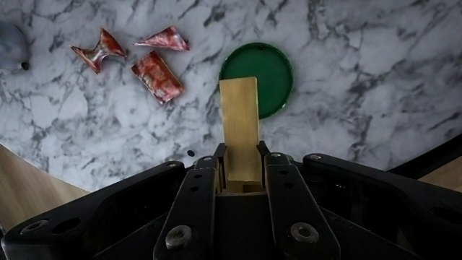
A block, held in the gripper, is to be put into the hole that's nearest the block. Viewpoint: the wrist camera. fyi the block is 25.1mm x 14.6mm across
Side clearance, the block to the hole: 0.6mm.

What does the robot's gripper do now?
Swing the block's back end 14° toward the viewer, pivoting on its leading end. Roll it 5° anticlockwise, as seen from its back end. Shift the block 8.9 mm to the right and 7.3 mm away from the viewer. Then slide it straight in.

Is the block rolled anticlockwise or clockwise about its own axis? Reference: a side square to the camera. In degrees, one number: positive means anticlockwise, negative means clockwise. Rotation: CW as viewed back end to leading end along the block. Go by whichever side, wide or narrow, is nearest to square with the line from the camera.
-10
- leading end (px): [245, 176]
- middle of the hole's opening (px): [256, 191]
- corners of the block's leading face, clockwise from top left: [232, 172], [261, 173], [260, 181], [227, 180]
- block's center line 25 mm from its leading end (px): [243, 146]
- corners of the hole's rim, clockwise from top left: [242, 184], [270, 184], [272, 198], [241, 197]
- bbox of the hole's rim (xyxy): [241, 184, 272, 198]
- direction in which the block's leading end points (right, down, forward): [0.08, 0.98, 0.19]
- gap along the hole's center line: 23.4 mm
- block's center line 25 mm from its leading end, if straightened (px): [243, 150]
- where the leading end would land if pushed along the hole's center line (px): [246, 197]
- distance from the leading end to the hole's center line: 11.6 mm
